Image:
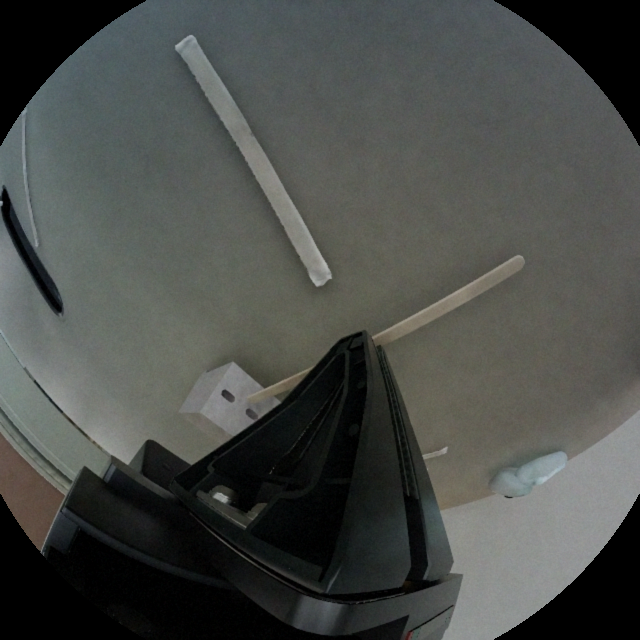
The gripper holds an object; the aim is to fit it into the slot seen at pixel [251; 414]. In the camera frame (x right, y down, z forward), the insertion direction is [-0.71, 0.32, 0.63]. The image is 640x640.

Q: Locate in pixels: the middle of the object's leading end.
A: (248, 400)
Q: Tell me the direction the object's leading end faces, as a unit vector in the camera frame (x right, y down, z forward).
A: [-0.77, 0.46, 0.45]
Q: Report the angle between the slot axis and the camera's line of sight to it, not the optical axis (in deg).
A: 30°
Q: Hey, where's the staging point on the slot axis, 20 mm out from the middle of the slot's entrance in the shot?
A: (272, 413)
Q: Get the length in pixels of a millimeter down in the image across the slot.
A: 1.8
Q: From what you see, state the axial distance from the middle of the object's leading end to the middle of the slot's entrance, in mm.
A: 4.2 mm
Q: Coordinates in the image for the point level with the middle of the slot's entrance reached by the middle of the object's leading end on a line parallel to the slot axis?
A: (245, 401)
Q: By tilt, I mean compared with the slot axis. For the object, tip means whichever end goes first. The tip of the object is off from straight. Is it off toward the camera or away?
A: toward
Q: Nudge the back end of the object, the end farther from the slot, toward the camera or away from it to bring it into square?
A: Toward the camera
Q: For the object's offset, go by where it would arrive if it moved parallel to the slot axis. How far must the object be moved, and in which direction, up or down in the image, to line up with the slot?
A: 7.7 mm down
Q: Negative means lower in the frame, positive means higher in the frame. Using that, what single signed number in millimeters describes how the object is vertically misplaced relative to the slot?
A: +7.7 mm
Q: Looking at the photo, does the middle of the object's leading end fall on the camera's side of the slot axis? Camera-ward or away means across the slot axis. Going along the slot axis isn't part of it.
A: Yes
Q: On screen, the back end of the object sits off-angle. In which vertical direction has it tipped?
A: Up
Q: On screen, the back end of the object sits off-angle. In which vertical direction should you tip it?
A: Down
